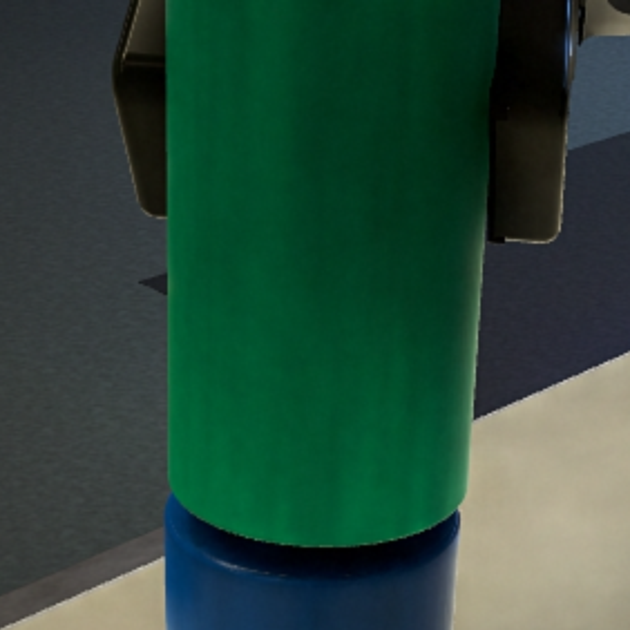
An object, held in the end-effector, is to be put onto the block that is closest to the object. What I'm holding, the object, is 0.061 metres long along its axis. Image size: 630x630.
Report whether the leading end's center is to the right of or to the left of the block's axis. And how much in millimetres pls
0.5 mm right
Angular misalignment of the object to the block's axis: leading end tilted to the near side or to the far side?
Near side
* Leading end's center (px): [320, 483]
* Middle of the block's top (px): [314, 505]
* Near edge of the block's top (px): [312, 581]
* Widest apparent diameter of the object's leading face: 299 px
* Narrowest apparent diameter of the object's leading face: 125 px
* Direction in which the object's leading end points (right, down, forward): [-0.10, 0.90, 0.42]
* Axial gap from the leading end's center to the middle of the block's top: 2.8 mm
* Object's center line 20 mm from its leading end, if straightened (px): [325, 299]
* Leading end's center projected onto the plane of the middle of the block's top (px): [319, 507]
